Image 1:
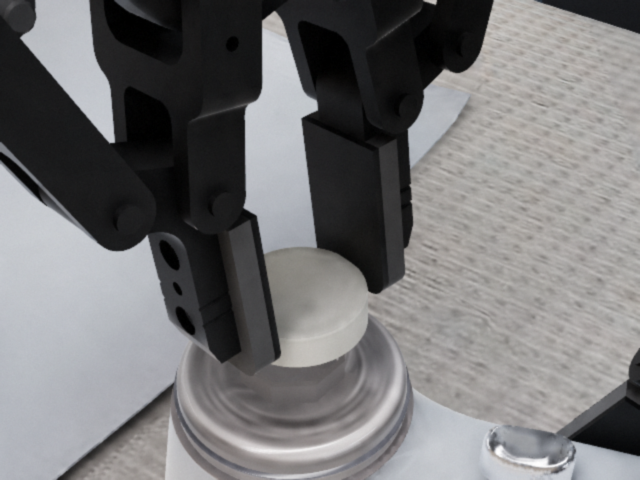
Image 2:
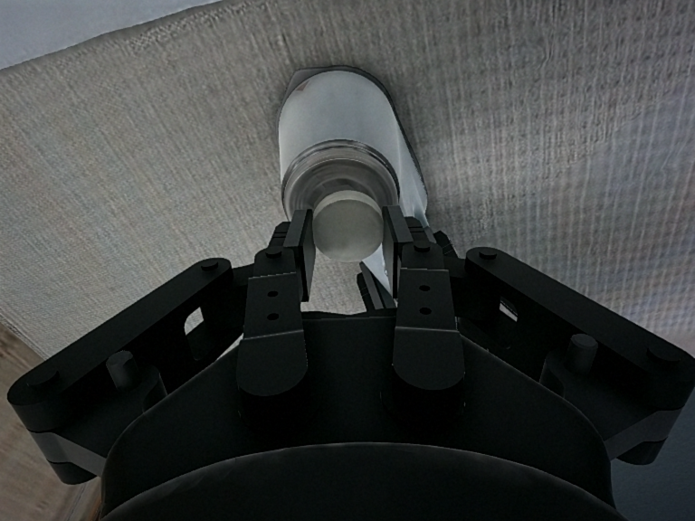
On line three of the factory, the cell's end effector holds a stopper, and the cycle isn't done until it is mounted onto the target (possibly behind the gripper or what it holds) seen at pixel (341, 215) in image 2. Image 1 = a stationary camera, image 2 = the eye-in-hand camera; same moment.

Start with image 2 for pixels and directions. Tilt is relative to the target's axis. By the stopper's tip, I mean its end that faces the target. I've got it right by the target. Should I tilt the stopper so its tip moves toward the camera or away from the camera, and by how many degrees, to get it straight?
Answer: Tip toward the camera, 3°
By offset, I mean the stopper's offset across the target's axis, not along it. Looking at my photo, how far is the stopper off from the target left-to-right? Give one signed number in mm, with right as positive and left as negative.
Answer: +2.7 mm
